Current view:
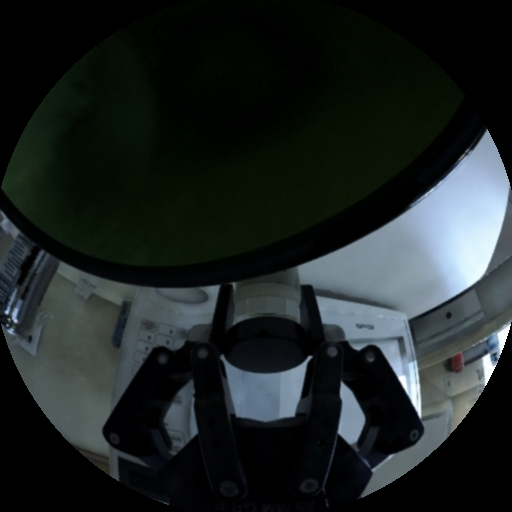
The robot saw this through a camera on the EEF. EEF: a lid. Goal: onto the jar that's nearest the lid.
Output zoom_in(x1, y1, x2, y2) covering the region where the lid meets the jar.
zoom_in(210, 290, 340, 420)
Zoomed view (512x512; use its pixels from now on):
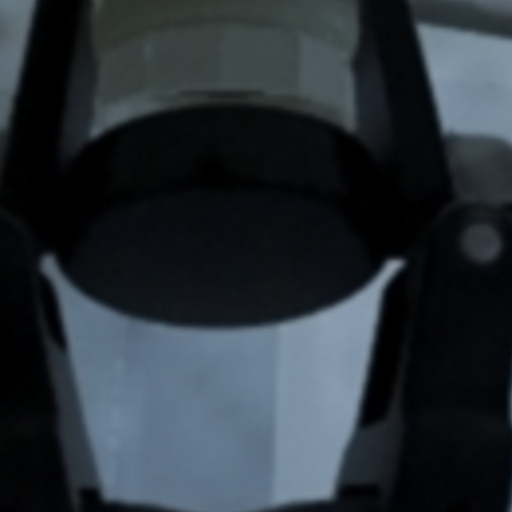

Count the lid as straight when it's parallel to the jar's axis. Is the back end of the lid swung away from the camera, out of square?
No

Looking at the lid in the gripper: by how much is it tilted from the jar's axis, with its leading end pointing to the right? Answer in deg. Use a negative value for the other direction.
-2

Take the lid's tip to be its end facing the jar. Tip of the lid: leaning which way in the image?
Left
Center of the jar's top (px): [224, 130]
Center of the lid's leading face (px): [222, 199]
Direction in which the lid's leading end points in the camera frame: [0.02, -0.52, 0.85]
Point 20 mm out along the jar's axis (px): [221, 263]
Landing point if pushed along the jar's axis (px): [223, 129]
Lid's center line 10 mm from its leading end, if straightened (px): [220, 267]
